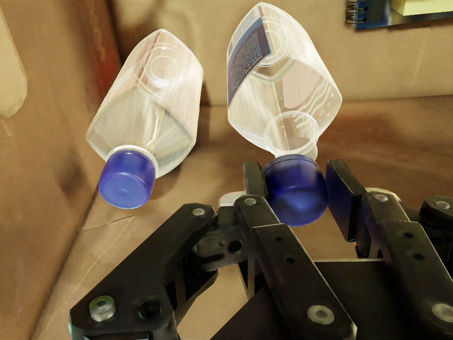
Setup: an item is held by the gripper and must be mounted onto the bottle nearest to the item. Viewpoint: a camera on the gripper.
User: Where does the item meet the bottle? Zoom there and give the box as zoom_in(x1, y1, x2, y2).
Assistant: zoom_in(240, 120, 370, 250)
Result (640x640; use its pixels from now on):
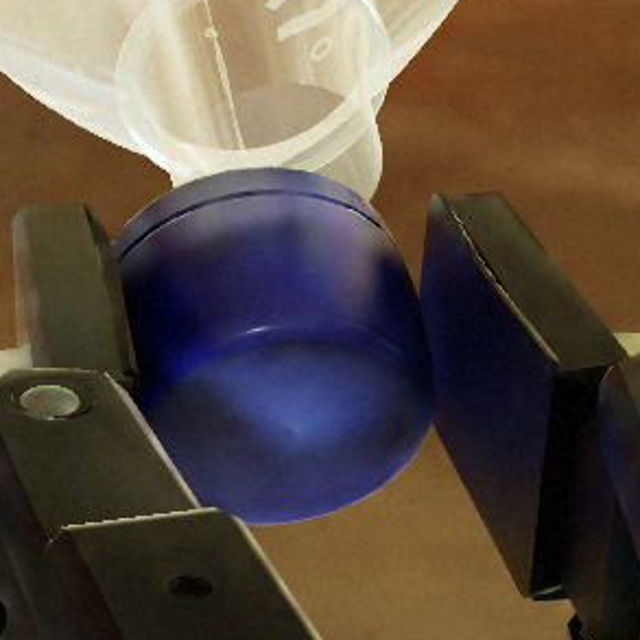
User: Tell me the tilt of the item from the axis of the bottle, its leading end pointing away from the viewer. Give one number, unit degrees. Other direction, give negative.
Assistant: -4
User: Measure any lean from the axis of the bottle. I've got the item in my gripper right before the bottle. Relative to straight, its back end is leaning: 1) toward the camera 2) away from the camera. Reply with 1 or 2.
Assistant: 2
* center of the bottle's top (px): (278, 170)
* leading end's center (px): (244, 275)
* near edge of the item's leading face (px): (215, 167)
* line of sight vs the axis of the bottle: 38°
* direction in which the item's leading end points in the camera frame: [-0.02, -0.67, 0.74]
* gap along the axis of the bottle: 17.8 mm
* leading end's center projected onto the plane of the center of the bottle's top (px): (220, 171)
